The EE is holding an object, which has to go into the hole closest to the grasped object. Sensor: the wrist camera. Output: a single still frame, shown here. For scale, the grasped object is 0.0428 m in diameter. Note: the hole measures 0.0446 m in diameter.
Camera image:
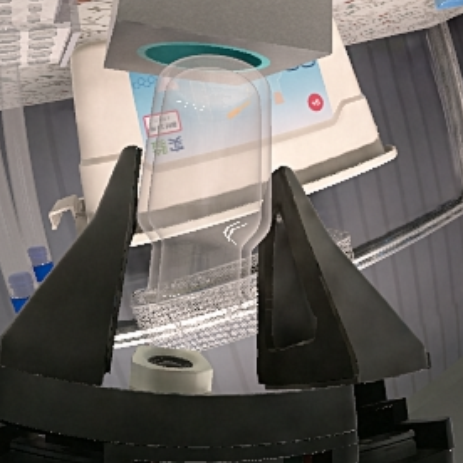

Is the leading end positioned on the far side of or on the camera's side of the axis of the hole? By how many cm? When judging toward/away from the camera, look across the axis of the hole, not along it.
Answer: Unclear from this view: somewhere between 1.00 cm to the camera's side and 0.30 cm to the far side. I'd look again from closer, or from another side.
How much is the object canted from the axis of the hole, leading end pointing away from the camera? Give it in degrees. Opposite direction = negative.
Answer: 22
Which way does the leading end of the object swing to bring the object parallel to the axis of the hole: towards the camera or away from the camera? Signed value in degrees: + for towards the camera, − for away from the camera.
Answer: 22
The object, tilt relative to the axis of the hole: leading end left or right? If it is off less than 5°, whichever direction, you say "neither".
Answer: neither
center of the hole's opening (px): (203, 59)
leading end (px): (213, 81)
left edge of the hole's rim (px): (144, 54)
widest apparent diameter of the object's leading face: 106 px
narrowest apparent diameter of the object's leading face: 55 px
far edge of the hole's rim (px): (203, 69)
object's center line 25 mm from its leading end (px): (209, 143)
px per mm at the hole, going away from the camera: 0.5
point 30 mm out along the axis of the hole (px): (196, 138)
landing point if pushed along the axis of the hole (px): (215, 60)
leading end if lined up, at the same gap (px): (201, 80)
